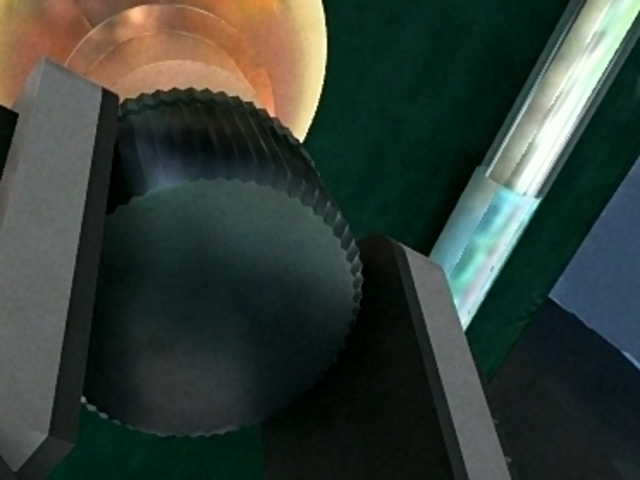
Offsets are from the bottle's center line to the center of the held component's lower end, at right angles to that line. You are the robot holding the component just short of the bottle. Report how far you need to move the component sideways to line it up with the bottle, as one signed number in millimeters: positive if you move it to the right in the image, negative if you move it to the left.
+2 mm

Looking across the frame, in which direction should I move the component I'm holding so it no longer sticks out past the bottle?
To the right.

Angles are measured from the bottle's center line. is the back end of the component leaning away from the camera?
yes

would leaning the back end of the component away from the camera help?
no
